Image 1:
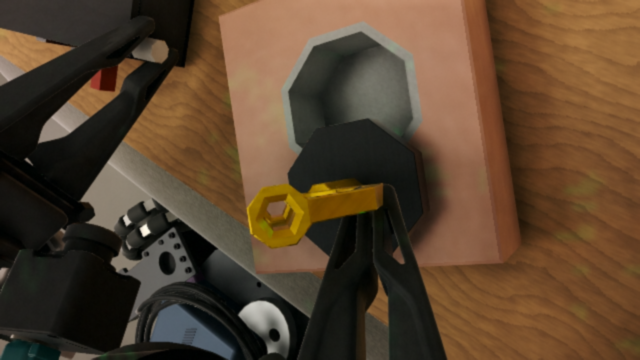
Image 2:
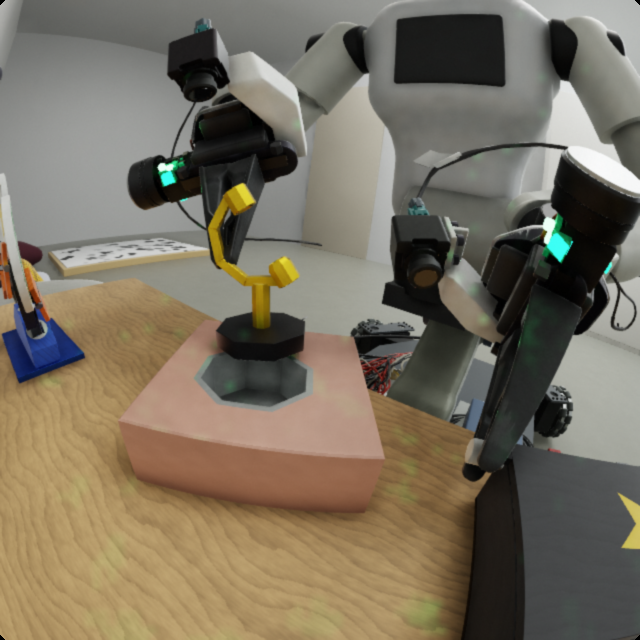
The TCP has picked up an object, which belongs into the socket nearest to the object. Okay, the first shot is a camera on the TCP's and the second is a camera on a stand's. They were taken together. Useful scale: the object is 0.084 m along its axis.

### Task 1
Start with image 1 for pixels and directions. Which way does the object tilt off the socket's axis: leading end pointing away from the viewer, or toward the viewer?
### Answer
away
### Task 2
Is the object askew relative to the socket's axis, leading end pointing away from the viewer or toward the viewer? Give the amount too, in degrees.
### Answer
away, 5°
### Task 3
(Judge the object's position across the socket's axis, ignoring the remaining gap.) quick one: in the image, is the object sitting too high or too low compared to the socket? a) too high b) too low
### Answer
b
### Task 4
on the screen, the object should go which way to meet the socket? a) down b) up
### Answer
b
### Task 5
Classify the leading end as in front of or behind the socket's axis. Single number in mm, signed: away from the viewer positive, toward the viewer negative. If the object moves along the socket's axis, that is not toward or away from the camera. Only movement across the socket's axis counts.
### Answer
-6.3
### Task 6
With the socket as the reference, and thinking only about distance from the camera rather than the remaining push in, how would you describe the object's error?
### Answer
Closer to the camera than the target
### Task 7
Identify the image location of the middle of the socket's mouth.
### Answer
(346, 104)
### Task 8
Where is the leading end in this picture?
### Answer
(361, 189)
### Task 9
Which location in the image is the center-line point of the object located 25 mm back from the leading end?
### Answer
(332, 196)
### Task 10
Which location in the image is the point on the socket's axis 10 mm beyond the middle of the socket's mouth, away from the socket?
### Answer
(332, 102)
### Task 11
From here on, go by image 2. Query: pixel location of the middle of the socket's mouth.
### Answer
(255, 374)
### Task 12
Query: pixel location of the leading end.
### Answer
(262, 342)
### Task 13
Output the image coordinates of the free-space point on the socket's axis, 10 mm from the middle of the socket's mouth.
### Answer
(256, 354)
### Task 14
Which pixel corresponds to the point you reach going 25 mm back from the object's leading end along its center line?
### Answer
(261, 298)
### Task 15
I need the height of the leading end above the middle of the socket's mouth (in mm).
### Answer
1.8 mm
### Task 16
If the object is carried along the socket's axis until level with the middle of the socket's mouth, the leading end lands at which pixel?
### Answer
(262, 345)
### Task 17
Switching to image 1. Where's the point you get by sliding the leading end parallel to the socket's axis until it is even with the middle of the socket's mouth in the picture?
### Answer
(364, 189)
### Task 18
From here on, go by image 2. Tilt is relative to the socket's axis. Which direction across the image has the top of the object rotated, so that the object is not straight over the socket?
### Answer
Left
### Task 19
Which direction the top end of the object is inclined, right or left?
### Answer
It is inclined to the left.
